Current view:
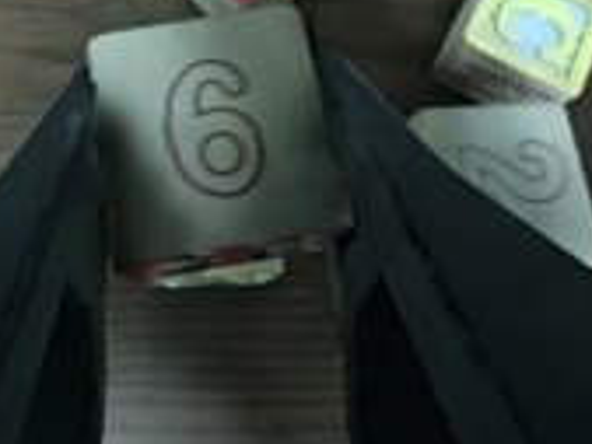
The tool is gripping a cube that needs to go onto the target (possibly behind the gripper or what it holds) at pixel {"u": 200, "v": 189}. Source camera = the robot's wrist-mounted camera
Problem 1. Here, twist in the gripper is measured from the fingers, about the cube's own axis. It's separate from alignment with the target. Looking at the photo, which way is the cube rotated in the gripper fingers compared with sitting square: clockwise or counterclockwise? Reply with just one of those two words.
counterclockwise

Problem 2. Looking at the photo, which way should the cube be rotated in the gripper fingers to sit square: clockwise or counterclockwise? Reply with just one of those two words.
clockwise

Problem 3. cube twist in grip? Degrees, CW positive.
-8°

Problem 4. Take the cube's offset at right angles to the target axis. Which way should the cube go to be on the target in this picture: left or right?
left

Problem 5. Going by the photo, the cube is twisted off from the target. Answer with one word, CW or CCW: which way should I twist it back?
CW

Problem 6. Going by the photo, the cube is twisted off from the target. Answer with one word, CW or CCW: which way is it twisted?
CCW
